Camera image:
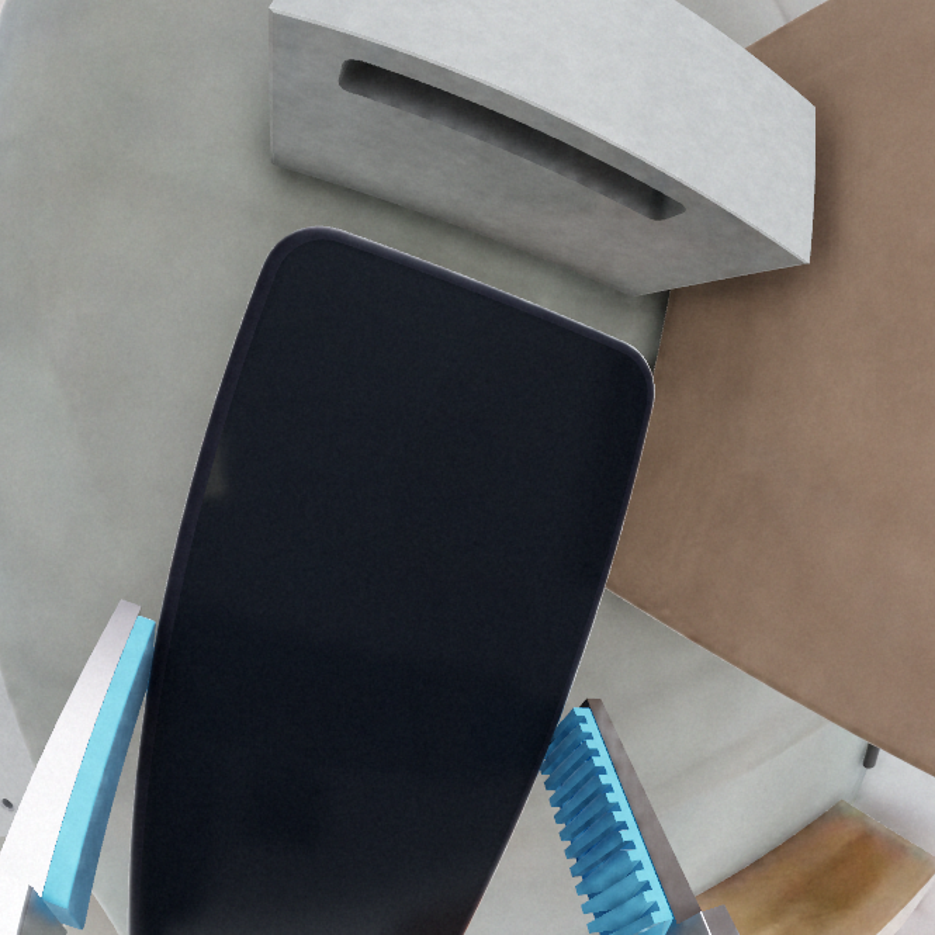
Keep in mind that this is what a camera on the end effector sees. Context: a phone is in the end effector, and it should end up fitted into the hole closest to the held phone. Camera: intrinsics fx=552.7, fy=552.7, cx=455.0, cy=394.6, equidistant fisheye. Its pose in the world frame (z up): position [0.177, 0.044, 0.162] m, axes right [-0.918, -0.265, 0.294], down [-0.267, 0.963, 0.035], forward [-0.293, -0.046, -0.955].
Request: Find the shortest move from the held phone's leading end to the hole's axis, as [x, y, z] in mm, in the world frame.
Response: [-0.7, 0.0, -4.6]

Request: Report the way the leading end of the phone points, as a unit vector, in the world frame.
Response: [-0.04, -1.00, -0.08]

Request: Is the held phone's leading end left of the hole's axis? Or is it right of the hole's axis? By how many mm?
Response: 1 mm right

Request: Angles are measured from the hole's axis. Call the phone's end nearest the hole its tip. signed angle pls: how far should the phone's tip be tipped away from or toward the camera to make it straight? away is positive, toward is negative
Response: -5.2°

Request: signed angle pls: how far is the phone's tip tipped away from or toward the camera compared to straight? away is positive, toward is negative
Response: +5.2°

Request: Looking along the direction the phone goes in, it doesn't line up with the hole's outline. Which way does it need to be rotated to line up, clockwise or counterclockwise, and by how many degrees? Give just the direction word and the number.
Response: clockwise 1.9

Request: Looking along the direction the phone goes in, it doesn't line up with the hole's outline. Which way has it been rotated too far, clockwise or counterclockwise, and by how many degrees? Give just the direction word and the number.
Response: counterclockwise 1.9

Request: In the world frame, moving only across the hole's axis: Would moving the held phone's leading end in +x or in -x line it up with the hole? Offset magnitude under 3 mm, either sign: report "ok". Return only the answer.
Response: ok

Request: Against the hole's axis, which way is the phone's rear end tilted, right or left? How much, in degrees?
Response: 1.0° left

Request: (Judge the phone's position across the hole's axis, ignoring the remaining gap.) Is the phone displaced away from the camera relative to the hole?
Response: No

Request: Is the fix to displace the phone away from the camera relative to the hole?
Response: Yes
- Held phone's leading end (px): [486, 290]
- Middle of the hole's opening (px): [523, 142]
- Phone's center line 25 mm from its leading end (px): [448, 422]
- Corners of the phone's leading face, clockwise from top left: [311, 215], [649, 349], [622, 355], [308, 234]
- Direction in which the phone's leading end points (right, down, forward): [0.28, -0.95, 0.14]
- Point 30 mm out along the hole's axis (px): [487, 272]
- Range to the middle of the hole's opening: 11.9 cm
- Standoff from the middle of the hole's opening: 35 mm
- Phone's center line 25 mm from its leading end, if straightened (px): [450, 423]
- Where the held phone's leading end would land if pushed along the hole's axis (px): [530, 132]
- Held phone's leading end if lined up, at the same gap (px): [481, 295]
